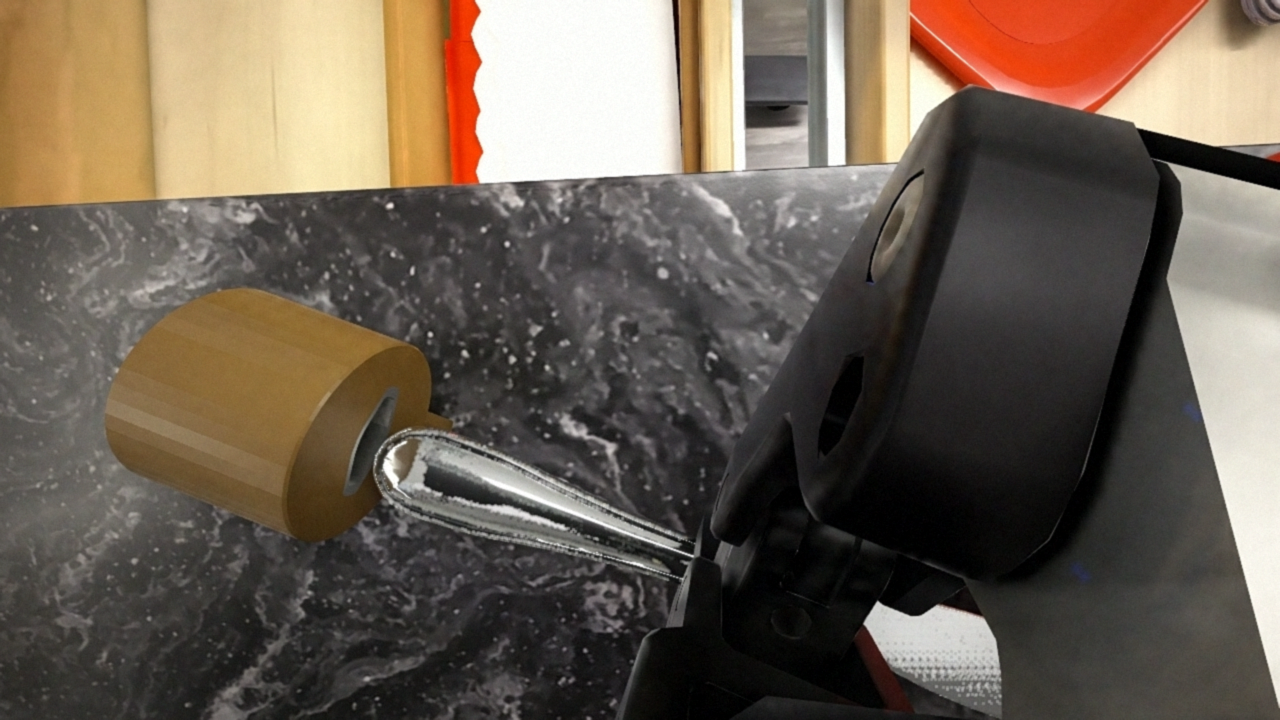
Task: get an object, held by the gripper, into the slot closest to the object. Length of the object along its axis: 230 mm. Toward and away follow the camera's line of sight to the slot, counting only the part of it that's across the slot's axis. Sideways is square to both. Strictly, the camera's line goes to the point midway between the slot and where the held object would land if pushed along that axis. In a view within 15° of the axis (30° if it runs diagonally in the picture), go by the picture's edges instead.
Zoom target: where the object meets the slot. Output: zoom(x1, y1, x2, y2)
zoom(280, 350, 640, 710)
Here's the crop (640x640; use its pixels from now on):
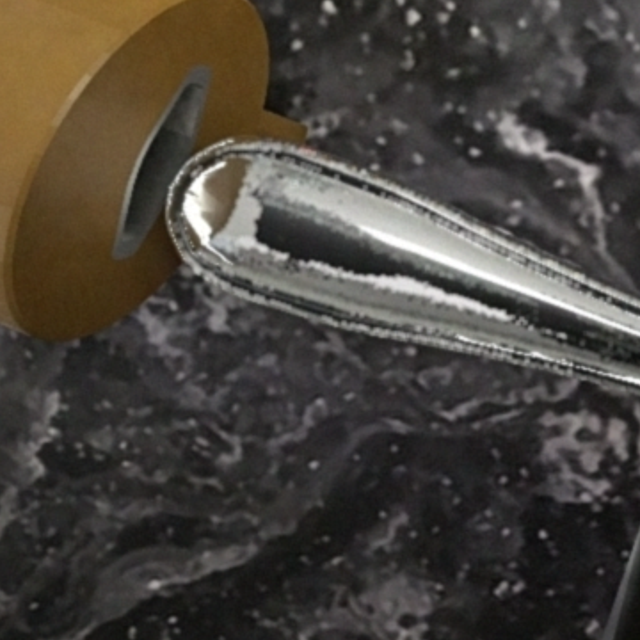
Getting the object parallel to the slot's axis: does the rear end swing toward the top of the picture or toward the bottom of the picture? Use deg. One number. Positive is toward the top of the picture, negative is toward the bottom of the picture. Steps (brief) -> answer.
Leading end at (173, 185)
50 mm back along its center line: (540, 310)
If it were straight, that would be at (534, 324)
The difference has a component of 15.4 px toward the top of the picture
At about 8.36 px/mm, that's 15.4 / 8.36 = 1.8 mm
Its rear end leans asin(1.8 / 50) = 2° that way, so its leading end points toward the bottom of the picture
=> -2
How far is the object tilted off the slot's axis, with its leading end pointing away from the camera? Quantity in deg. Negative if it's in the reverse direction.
-3
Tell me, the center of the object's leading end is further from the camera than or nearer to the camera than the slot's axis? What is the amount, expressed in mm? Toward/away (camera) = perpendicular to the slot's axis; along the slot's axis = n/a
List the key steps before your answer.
Leading end at (173, 185), slot at (163, 160)
Gap along the axis ≈ 1.8 mm
Pushed straight in, it lands at (160, 180)
Its miss has a component of 7.1 px further from the camera
Scale that way ≈ 3.81 px/mm
Offset = 7.1 / 3.81 = 1.9 mm
=> Further, 1.9 mm
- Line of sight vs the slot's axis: 63°
